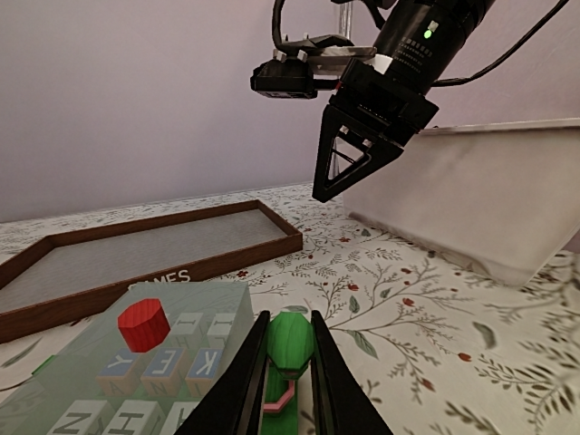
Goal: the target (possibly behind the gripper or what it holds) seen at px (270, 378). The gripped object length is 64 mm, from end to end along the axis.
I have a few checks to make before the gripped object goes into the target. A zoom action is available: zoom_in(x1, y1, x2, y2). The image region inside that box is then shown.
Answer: zoom_in(220, 225, 430, 435)
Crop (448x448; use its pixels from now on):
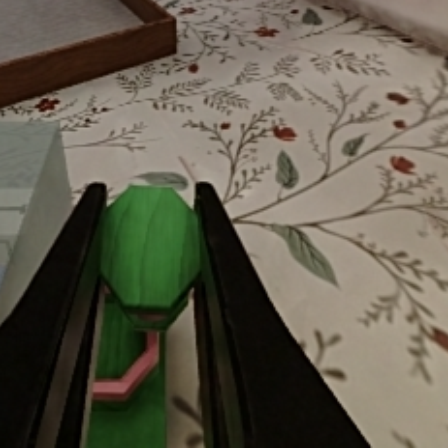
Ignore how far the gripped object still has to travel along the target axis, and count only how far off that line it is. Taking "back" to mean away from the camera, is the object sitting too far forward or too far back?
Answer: too far back
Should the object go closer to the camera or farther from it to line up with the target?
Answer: Closer
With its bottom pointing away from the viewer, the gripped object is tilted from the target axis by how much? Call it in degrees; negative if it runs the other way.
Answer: 25
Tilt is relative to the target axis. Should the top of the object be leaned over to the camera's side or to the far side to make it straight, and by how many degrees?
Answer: To the far side, 25 degrees.
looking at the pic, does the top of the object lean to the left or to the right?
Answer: left
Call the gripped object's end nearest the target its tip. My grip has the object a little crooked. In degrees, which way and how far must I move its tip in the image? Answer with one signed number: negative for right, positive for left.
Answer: 2°
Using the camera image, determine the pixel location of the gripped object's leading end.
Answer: (152, 286)
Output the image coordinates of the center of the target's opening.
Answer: (107, 327)
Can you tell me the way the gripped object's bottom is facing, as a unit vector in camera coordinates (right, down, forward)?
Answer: [0.02, 0.69, 0.73]
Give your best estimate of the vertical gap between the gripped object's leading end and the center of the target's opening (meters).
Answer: 0.0114 m
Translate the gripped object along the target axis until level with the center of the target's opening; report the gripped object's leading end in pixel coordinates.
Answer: (153, 308)
